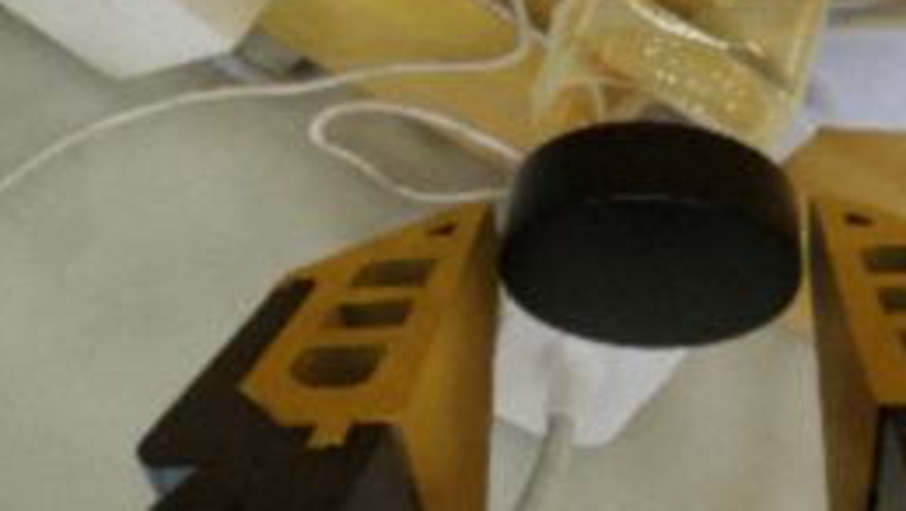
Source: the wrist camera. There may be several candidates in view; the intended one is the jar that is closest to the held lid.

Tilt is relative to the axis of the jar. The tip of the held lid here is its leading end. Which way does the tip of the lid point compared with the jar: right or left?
Left
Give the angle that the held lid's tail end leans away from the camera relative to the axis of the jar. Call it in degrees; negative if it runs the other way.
-9
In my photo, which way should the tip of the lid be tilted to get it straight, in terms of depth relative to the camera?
Toward the camera
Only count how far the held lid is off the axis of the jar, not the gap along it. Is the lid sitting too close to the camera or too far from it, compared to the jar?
Too close
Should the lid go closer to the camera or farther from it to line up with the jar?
Farther
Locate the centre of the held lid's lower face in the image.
(653, 205)
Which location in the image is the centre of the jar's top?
(645, 148)
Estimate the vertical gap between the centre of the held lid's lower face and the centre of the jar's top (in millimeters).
11.6 mm
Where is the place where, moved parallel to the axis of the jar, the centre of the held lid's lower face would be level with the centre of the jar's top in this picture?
(674, 146)
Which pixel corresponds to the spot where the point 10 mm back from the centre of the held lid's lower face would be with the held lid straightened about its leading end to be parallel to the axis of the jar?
(634, 260)
